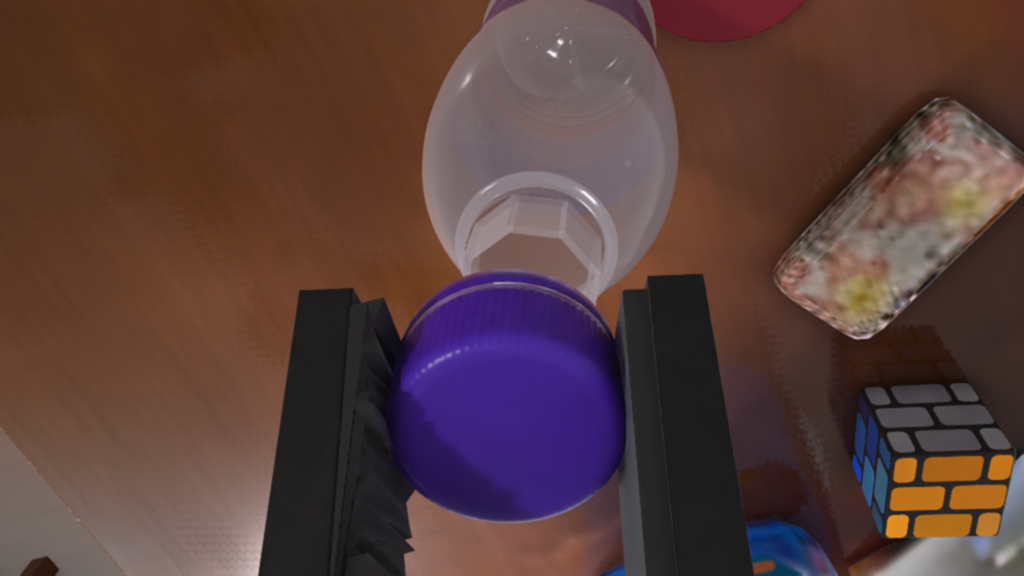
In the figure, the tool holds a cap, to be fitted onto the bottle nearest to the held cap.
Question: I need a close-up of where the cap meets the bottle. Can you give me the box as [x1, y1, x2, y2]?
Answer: [310, 106, 780, 576]
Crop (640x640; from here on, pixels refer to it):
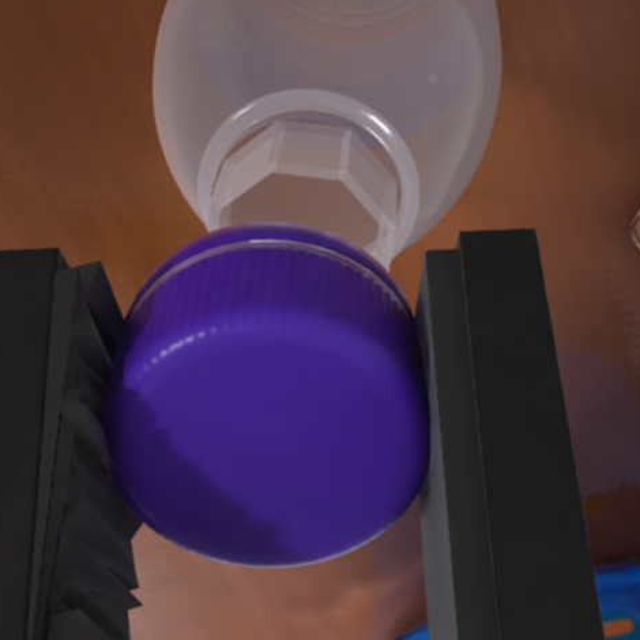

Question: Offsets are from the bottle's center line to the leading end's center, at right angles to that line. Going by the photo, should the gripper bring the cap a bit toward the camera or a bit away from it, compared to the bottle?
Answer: A bit away from the camera, 4 mm.

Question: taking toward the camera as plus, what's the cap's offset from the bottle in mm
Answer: +4 mm

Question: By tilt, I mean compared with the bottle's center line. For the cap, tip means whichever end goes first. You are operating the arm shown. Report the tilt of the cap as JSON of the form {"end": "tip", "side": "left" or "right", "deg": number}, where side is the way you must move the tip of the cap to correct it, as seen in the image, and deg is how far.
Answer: {"end": "tip", "side": "right", "deg": 5}

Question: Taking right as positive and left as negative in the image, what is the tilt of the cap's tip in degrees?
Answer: -5°

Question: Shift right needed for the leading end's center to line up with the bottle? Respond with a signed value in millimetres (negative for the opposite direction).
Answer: 1

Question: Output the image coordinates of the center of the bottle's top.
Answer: [299, 249]

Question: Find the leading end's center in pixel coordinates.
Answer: [270, 348]

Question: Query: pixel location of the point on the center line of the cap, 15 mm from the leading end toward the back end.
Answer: [268, 445]

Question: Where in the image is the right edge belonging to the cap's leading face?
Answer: [414, 365]

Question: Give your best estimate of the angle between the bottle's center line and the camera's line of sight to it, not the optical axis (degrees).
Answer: 30 degrees

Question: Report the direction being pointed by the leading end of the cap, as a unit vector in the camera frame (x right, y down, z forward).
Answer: [0.00, -0.50, 0.87]

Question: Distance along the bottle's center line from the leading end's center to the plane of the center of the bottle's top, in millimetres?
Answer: 28 mm

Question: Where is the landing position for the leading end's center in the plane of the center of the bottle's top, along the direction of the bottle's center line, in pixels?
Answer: [292, 221]

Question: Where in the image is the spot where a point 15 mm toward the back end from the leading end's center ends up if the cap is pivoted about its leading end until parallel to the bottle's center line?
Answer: [253, 443]
